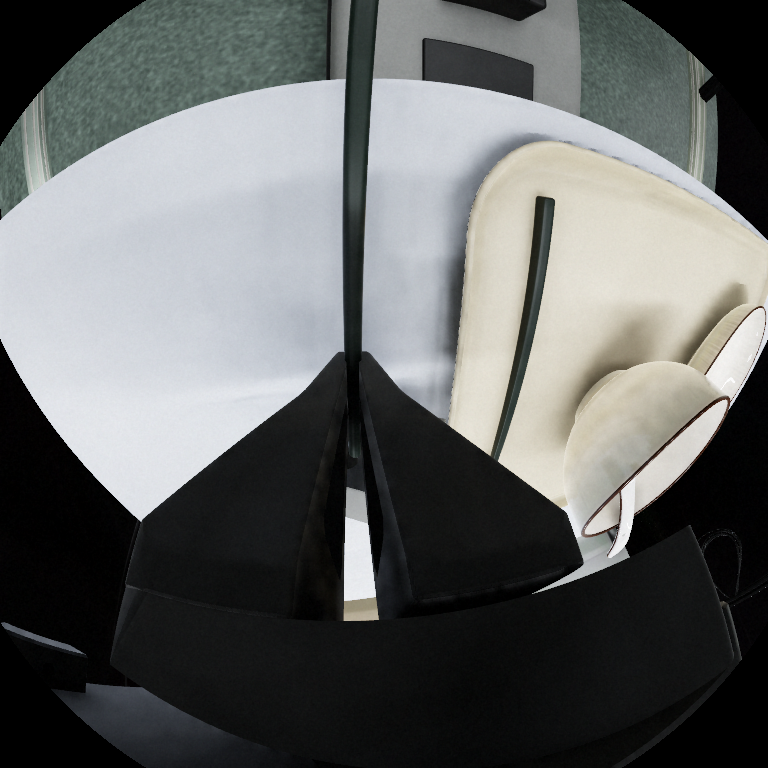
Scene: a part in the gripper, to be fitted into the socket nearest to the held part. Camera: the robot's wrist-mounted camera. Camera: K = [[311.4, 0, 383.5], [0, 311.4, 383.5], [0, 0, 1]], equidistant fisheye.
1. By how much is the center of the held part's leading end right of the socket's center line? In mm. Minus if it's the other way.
3.2
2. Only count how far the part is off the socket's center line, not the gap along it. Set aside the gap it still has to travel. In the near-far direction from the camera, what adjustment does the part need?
Move it farther from the camera.
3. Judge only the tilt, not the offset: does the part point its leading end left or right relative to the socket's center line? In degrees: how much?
5° left
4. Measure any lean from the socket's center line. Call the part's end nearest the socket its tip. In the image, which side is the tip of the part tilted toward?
Left
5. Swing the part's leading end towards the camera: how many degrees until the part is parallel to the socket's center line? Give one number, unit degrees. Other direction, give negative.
2
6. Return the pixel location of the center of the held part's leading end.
[355, 454]
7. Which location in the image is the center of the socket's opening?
[347, 459]
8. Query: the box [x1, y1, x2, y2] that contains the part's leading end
[349, 449, 361, 459]
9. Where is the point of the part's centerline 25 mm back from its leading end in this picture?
[353, 403]
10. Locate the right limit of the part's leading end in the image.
[361, 453]
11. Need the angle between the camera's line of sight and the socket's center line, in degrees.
38
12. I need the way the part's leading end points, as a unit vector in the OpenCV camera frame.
[-0.05, 0.77, 0.64]
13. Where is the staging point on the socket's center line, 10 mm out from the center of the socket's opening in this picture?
[343, 442]
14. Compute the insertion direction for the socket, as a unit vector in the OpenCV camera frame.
[0.04, 0.78, 0.63]
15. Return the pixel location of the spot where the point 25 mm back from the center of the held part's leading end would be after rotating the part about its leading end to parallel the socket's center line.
[346, 402]
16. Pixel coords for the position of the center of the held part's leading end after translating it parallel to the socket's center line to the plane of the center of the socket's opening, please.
[356, 460]
